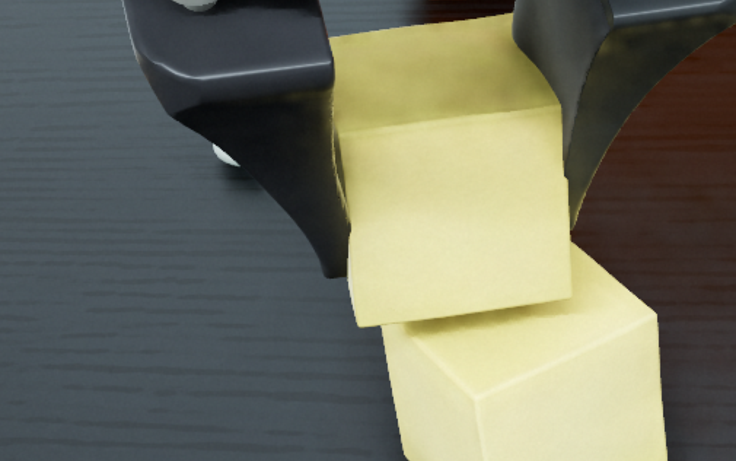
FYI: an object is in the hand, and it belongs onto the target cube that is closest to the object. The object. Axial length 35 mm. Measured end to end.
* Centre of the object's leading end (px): (450, 257)
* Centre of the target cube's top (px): (512, 302)
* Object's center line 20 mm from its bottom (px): (442, 151)
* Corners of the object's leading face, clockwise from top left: (334, 218), (533, 191), (573, 300), (357, 331)
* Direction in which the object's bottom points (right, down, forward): [0.06, 0.82, 0.57]
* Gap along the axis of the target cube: 6.8 mm
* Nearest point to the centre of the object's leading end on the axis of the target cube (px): (507, 269)
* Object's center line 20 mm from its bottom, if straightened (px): (432, 155)
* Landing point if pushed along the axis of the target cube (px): (455, 290)

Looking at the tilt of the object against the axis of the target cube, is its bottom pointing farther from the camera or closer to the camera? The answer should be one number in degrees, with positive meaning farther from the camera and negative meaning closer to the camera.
-2.1

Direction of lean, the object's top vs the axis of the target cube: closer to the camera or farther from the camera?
Farther

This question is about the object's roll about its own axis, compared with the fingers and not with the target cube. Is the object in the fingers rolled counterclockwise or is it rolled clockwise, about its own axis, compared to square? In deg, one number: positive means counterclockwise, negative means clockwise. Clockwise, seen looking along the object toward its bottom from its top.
-2.5

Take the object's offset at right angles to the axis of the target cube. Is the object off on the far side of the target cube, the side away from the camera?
Yes

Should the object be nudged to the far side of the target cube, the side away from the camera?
No

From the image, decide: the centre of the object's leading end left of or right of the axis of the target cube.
Left

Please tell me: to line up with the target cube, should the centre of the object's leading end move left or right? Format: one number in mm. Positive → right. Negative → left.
8.8

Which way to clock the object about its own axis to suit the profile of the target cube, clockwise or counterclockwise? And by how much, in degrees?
20.3 degrees counterclockwise

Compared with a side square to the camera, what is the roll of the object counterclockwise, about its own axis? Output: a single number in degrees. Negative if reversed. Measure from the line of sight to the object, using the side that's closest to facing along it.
6.6

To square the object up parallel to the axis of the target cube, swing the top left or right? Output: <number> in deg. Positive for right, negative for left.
-4.8

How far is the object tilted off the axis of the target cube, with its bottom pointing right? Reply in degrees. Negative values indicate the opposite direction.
-4.8
